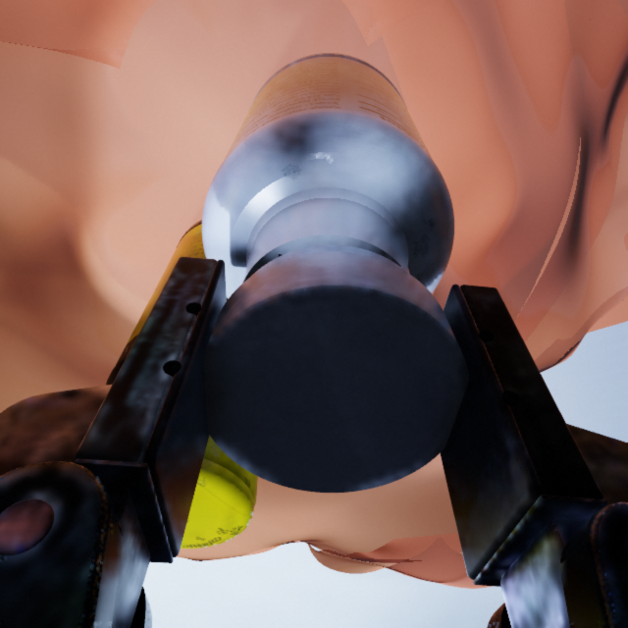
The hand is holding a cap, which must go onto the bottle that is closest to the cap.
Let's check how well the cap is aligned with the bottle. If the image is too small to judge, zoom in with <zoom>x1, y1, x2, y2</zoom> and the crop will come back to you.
<zoom>170, 150, 510, 490</zoom>
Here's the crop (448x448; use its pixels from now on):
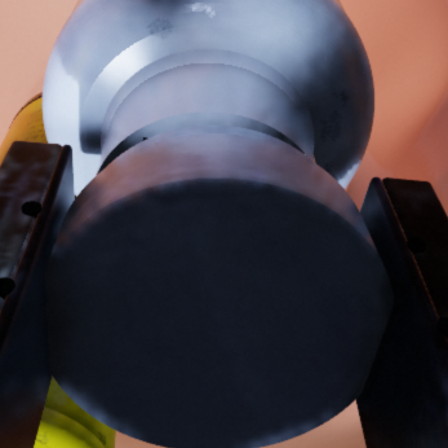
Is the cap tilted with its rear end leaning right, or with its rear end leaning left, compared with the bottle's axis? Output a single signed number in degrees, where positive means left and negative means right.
-1
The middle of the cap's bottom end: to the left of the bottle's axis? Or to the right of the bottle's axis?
right
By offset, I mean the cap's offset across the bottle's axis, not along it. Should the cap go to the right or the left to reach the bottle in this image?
The left
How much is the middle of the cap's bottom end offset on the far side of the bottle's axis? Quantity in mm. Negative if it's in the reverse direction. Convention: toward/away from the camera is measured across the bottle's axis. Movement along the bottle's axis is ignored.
+2.2
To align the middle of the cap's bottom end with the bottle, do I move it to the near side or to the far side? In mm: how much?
near side, 2.2 mm
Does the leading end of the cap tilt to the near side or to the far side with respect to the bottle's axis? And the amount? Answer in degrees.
far side, 8°
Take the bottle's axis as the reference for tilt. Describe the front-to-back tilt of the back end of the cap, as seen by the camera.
Leaning toward the camera
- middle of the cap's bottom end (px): [211, 252]
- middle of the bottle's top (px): [206, 214]
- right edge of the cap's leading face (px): [347, 252]
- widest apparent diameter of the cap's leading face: 274 px
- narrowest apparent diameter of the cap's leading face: 226 px
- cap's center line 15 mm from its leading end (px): [213, 329]
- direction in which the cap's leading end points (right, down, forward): [0.01, -0.52, 0.85]
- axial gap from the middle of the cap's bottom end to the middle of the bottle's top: 5.3 mm
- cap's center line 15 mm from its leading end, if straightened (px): [211, 341]
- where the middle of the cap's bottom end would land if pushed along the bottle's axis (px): [210, 227]
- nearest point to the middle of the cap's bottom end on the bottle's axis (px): [206, 240]
